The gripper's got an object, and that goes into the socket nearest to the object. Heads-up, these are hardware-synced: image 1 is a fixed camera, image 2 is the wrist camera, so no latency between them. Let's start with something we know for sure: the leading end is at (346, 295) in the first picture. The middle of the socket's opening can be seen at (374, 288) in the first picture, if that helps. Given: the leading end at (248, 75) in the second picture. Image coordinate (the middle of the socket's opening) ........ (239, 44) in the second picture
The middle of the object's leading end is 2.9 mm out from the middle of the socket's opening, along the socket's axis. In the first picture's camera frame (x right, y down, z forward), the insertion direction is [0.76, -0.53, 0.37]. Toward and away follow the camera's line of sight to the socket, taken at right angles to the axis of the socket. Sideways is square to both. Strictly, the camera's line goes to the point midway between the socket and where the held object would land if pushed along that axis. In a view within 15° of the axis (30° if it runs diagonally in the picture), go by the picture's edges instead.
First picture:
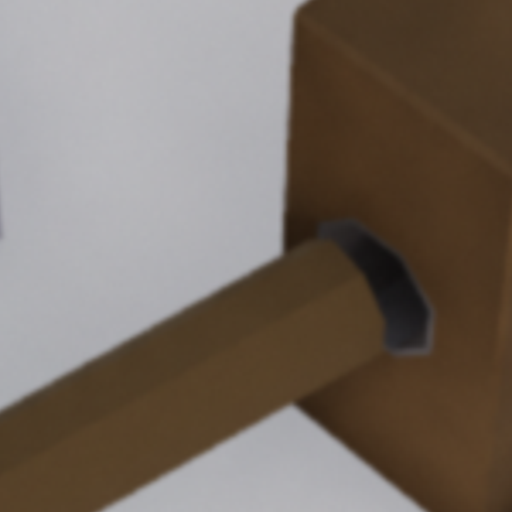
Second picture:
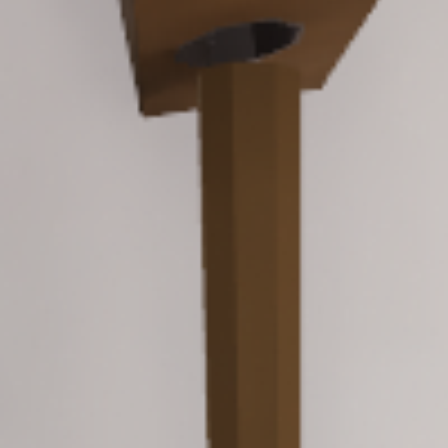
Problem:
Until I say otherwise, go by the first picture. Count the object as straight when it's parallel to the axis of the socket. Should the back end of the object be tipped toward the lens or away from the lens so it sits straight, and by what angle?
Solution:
Toward the lens, 5.8°
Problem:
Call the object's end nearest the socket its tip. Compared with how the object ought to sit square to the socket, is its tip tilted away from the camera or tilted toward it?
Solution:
Toward it
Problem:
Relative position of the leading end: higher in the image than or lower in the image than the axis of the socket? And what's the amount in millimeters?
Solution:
Higher, 1 mm
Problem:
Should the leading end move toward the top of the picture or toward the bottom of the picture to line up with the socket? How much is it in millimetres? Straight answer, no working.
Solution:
Down, 1 mm
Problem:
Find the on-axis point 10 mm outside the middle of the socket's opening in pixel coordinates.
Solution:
(270, 367)
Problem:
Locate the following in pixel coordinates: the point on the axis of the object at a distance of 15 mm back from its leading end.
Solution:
(163, 397)
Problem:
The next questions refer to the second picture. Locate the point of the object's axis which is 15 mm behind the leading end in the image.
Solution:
(250, 260)
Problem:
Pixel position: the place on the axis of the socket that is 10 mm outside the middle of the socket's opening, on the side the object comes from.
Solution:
(259, 167)
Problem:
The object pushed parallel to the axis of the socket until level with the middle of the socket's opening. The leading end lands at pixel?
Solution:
(242, 38)
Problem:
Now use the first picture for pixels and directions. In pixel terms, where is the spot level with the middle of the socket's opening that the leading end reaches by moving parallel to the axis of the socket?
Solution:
(376, 272)
